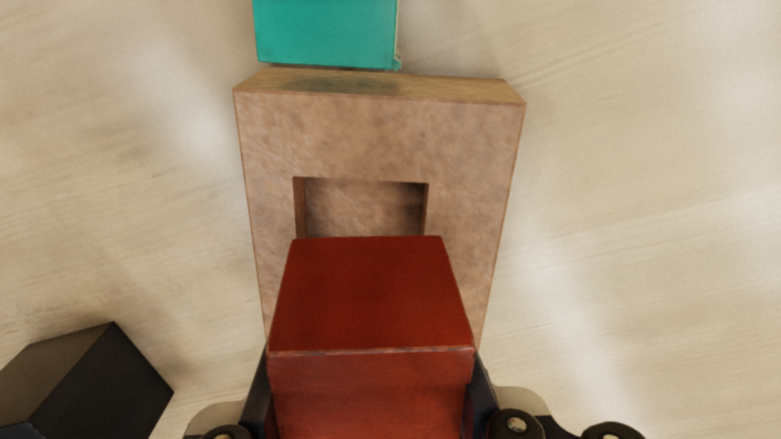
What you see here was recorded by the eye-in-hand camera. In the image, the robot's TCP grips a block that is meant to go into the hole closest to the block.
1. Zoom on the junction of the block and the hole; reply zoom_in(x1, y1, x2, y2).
zoom_in(100, 19, 520, 439)
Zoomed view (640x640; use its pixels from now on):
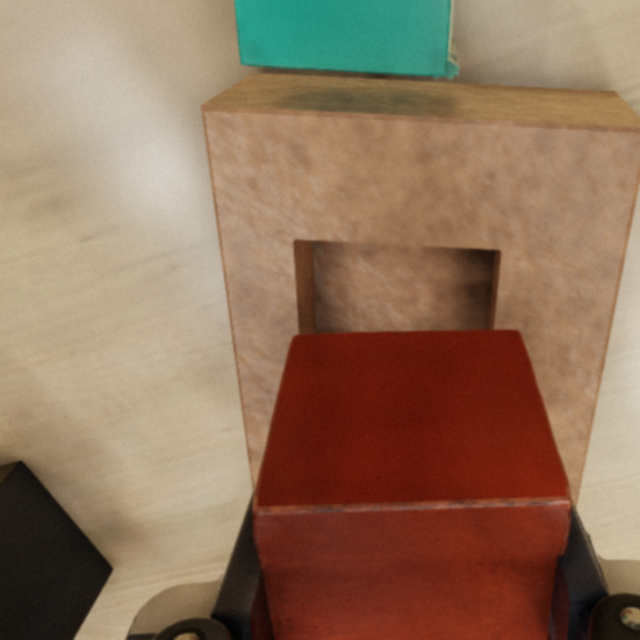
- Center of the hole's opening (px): (395, 332)
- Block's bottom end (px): (408, 418)
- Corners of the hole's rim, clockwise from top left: (291, 238), (501, 249), (486, 414), (304, 404)
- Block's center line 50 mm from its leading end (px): (411, 605)
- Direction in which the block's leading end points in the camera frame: [-0.06, -0.50, 0.87]
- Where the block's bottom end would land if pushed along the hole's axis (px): (415, 360)

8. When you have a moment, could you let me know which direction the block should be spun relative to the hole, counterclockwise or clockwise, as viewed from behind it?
Clockwise

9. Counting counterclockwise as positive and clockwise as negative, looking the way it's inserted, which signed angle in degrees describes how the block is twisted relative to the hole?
2°

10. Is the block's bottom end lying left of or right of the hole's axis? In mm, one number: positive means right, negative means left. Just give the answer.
6.5

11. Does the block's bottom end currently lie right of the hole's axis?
Yes

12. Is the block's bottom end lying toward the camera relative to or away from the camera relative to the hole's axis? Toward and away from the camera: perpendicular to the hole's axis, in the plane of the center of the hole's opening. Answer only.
Away
